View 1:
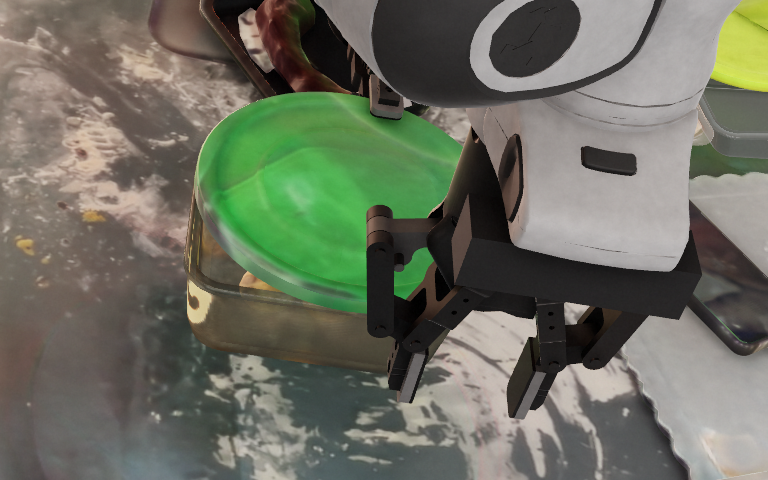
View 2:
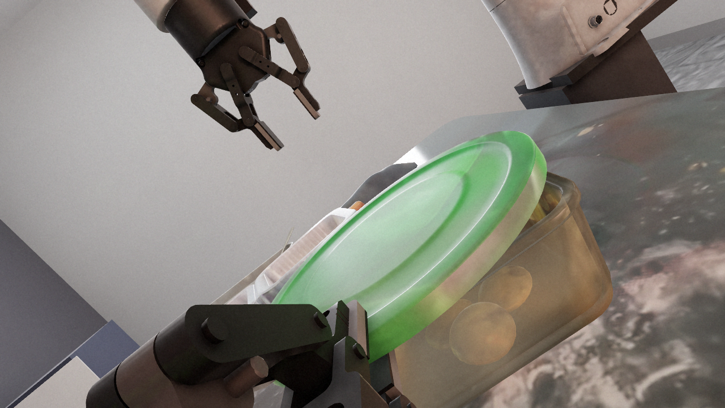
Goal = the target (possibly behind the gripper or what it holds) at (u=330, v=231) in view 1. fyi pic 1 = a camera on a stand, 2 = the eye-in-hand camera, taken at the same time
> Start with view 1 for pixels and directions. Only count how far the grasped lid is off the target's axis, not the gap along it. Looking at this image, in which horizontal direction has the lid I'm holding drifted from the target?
To the right.
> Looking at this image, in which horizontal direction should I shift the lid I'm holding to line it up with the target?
To the left.
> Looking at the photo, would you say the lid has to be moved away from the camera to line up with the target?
No
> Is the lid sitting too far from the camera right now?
Yes
